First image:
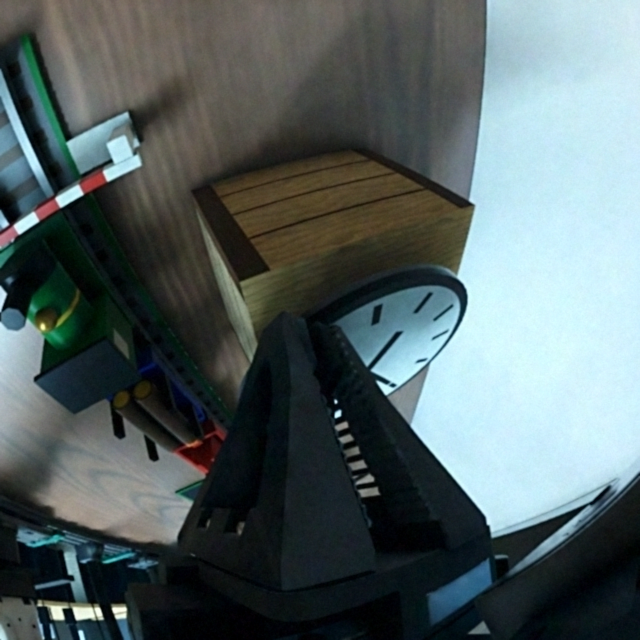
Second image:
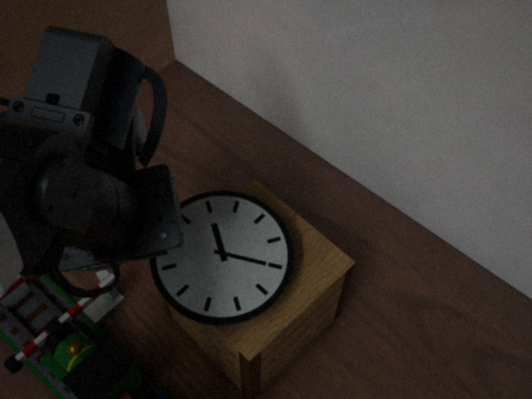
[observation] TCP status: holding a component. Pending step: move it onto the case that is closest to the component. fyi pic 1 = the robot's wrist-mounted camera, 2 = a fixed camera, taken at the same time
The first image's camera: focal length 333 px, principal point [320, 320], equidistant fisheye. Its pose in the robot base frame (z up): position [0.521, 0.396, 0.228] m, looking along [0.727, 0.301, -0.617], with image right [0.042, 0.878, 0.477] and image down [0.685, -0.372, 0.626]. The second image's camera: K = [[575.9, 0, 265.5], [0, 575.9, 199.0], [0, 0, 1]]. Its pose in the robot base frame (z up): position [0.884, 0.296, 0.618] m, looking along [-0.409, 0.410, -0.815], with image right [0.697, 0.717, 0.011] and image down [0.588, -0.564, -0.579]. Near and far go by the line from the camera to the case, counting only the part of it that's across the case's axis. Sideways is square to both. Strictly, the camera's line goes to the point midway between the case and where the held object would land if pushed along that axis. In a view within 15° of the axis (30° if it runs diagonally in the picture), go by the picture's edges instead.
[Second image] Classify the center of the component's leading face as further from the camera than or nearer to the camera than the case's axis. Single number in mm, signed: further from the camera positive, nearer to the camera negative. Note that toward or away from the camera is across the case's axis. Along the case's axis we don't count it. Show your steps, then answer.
The second image: leading end at [222, 256], case at [252, 260]
The first image: leading end at [359, 361], case at [373, 331]
Let g be the gap along the axis, d the offset away from the second image's camera, and s the offset to the right in the second image
s ≈ -28.7 mm
In the second image it looks 4.5 mm out along the axis: 0.49 g + 0.87 d + 0.04 s = 4.5
In the first image it looks 7.4 mm out along the axis: 0.86 g - 0.18 d + 0.48 s = 7.4
Solving: g = 23.2 mm, d = -6.6 mm
Answer: -6.6

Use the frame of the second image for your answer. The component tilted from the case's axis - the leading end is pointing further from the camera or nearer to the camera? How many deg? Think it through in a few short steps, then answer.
If it were straight, the component would be seen about 30° from end-on
It's seen about 22° from end-on
Its tail end leans 30 - 22 = 8° nearer to the camera, so its leading end points further from the camera
Answer: further, 8°

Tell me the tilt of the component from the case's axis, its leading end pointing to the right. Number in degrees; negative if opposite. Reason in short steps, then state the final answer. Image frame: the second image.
Leading end at [222, 256]
10 mm back along its center line: [222, 252]
If it were straight, that would be at [221, 250]
The difference has a component of 0.5 px to the right
At about 1.08 px/mm, that's 0.5 / 1.08 = 0.5 mm
Its tail end leans asin(0.5 / 10) = 3° that way, so its leading end points to the left
Answer: -3
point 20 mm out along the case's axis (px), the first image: [392, 352]
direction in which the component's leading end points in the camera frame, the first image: [-0.44, -0.73, 0.53]
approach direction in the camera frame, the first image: [-0.48, -0.63, 0.62]
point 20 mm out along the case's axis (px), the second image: [252, 250]
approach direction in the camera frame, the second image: [-0.01, 0.58, 0.81]
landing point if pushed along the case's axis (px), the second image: [223, 268]
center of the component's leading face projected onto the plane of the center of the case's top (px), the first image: [337, 333]

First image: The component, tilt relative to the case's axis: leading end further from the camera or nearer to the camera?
nearer

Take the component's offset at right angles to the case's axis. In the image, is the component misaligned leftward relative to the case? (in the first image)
Yes
